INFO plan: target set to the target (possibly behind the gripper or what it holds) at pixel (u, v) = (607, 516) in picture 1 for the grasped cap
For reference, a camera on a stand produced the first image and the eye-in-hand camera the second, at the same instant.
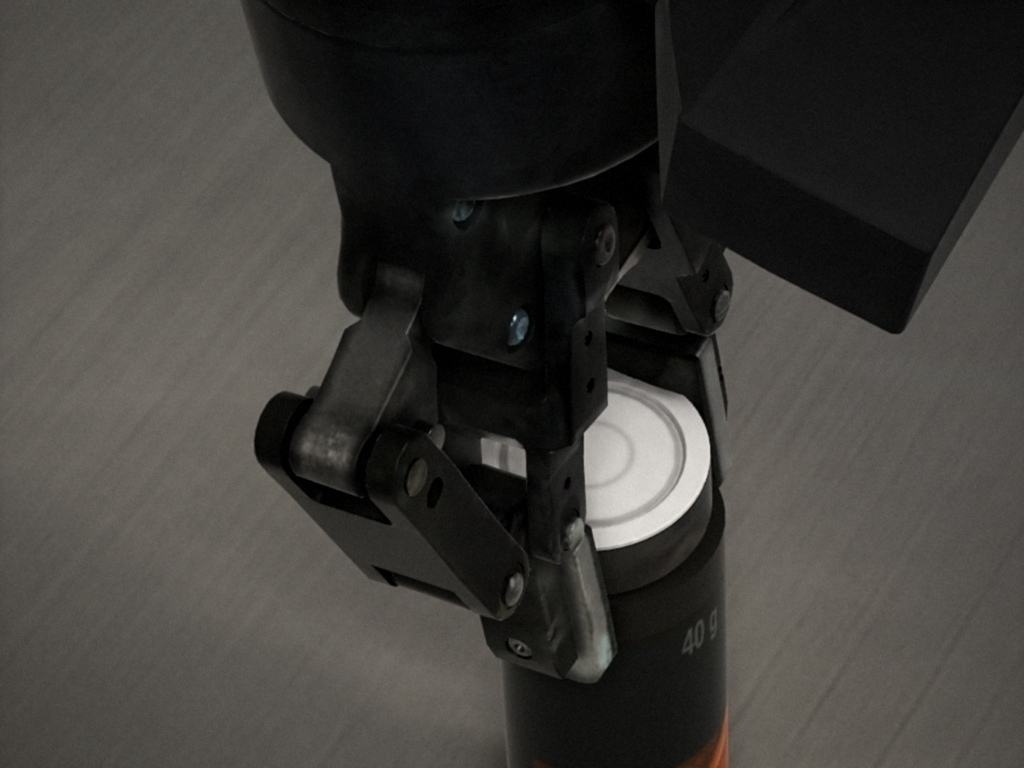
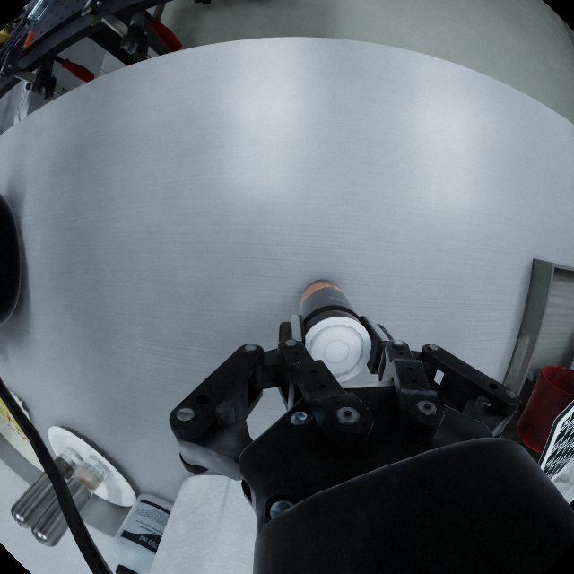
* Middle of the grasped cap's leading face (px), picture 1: (593, 501)
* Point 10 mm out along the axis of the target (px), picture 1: (605, 476)
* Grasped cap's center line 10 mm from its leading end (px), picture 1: (590, 464)
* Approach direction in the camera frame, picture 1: [0.05, 0.70, 0.71]
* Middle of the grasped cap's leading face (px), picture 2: (332, 343)
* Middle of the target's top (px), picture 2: (332, 337)
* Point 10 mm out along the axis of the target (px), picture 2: (333, 344)
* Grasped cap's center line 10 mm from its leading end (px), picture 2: (335, 350)
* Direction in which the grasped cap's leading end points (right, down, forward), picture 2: [0.00, -0.19, 0.98]
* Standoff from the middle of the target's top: 3.2 mm
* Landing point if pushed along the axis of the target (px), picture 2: (332, 341)
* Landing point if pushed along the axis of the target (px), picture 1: (594, 514)
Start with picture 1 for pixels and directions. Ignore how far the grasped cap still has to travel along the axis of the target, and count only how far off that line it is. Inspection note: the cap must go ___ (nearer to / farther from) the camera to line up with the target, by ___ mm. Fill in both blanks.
Nearer to, 0.8 mm
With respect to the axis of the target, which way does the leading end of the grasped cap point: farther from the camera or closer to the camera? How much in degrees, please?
4.3° farther
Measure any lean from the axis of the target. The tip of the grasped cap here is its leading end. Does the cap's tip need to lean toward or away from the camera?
It needs to lean toward the camera.
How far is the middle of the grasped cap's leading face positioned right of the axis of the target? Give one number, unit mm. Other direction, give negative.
-2.2
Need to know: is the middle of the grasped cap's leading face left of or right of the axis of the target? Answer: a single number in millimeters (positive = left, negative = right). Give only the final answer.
+2.2
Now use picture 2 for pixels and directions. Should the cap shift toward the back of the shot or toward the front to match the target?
Toward the front
